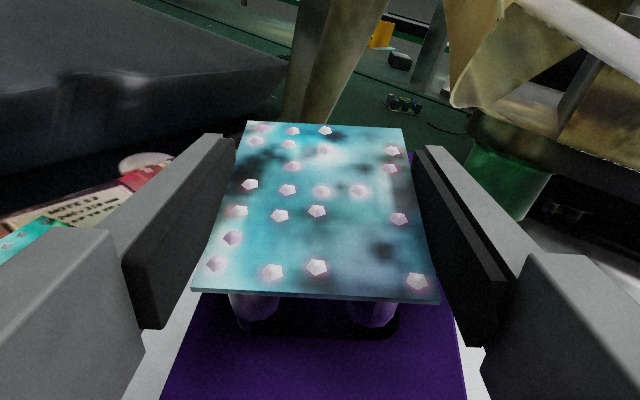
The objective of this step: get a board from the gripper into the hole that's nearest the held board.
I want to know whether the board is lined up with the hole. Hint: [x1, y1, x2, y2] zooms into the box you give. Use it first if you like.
[100, 20, 480, 400]
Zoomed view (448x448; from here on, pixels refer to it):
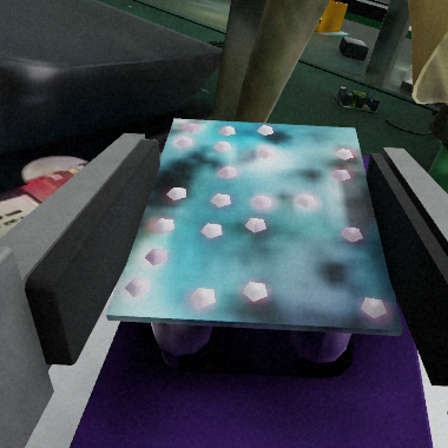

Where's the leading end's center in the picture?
(256, 256)

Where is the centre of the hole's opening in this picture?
(265, 265)

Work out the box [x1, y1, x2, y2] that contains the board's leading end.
[149, 180, 348, 369]

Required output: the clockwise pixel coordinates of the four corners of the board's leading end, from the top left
(194, 180), (328, 189), (348, 369), (149, 356)

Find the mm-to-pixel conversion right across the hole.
4.6

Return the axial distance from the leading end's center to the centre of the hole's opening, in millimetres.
3.2 mm

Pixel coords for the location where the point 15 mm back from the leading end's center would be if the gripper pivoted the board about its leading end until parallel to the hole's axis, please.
(247, 205)

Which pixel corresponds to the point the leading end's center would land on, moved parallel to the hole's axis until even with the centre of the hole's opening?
(258, 266)

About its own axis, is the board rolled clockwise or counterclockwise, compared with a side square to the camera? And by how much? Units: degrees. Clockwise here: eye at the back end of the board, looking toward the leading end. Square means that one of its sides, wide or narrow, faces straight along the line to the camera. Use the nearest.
clockwise, 1 degree

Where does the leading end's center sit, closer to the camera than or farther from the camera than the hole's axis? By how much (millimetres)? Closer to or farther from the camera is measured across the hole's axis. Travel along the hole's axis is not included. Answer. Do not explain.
farther, 0.3 mm

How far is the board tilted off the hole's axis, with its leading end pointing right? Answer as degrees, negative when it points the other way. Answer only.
-8

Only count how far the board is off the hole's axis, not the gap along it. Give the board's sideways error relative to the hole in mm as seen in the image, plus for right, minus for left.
-1.7 mm

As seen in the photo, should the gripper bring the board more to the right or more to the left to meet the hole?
It should bring it more to the right.

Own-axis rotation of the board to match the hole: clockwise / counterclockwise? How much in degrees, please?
clockwise, 4 degrees

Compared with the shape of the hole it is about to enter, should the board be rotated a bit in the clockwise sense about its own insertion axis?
Yes
